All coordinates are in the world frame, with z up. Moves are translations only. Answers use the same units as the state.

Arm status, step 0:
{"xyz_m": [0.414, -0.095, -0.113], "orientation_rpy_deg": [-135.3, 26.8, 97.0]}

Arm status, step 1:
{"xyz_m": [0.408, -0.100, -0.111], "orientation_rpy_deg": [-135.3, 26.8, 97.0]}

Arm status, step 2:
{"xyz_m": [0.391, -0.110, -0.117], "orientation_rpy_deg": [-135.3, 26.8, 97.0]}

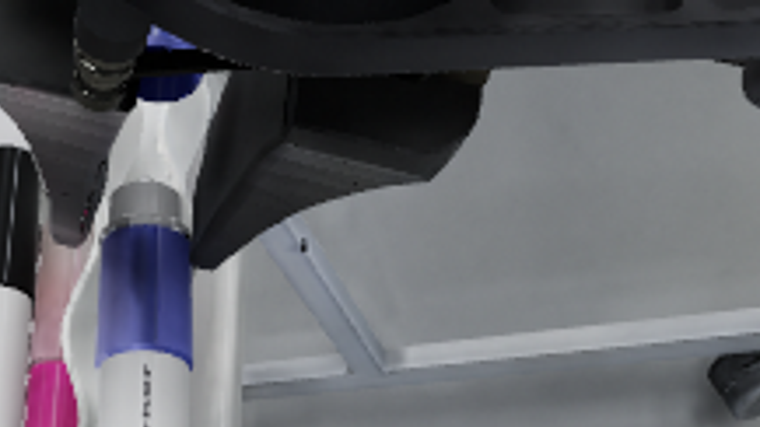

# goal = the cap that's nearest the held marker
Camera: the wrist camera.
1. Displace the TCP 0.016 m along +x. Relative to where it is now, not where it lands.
[0.016, 0.000, 0.000]

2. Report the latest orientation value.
[-135.3, 26.8, 97.0]

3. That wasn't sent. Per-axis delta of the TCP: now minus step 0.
[-0.023, -0.015, -0.004]
